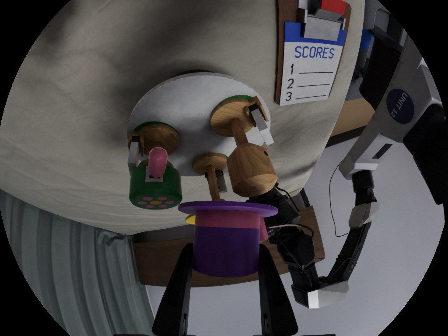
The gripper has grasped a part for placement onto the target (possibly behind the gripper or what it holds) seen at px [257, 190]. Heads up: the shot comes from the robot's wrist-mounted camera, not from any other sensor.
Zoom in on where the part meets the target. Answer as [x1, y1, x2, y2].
[170, 160, 340, 330]
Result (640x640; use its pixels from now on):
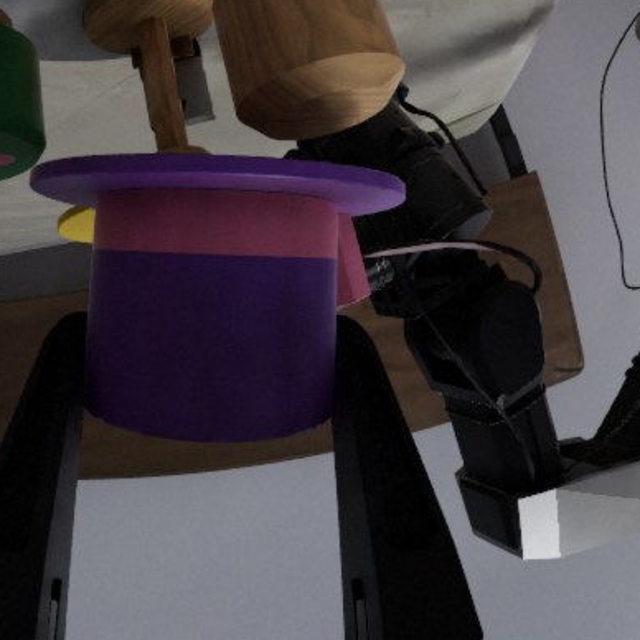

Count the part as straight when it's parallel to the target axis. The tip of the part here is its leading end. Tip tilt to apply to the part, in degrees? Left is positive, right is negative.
+14°

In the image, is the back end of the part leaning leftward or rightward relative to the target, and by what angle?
Leftward, 14°

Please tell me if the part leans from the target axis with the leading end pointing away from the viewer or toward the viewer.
toward

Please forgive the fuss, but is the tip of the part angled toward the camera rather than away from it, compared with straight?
Yes

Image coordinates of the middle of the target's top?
(328, 116)

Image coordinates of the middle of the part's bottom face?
(217, 191)

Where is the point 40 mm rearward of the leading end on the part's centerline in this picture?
(208, 383)

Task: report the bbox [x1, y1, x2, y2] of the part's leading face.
[30, 153, 403, 211]

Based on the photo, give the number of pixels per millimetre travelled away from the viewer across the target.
1.5

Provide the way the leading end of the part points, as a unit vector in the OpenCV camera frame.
[0.04, -0.91, 0.40]

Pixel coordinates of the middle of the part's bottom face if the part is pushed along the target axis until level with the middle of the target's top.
(207, 145)

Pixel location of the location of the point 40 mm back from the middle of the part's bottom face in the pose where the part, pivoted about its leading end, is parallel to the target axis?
(258, 381)
